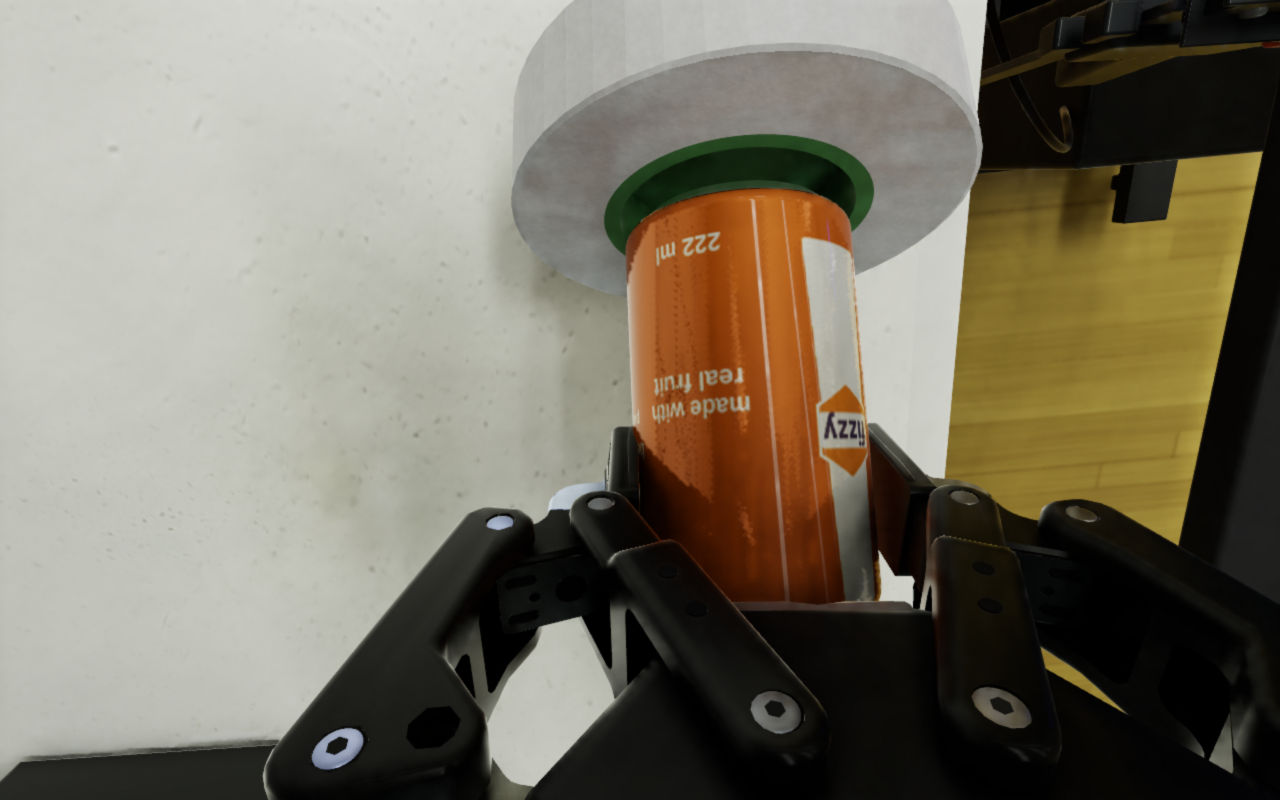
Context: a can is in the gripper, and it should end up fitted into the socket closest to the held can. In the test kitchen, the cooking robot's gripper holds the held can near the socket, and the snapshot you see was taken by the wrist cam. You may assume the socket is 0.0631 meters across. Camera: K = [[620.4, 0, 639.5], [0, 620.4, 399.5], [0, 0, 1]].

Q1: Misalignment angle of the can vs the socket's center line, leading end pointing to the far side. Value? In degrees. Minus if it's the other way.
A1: -8
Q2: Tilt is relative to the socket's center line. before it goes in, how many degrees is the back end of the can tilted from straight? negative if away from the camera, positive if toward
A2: -8°
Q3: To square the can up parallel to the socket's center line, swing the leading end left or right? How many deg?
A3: left, 1 degree
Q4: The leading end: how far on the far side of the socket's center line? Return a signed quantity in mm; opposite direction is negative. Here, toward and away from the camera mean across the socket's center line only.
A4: -6.4
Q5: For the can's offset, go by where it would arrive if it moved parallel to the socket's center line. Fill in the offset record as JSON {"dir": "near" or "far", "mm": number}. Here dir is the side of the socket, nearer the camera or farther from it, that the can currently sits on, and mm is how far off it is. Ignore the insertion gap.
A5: {"dir": "near", "mm": 6.4}
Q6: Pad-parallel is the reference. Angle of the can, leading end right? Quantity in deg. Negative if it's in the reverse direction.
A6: -2
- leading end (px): x=733, y=220
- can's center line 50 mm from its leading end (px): x=745, y=408
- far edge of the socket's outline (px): x=738, y=270
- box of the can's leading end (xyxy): [642, 177, 829, 252]
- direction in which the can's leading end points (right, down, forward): [-0.04, -0.99, 0.11]
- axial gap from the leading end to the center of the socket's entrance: 3.5 mm
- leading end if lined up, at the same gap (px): x=736, y=231
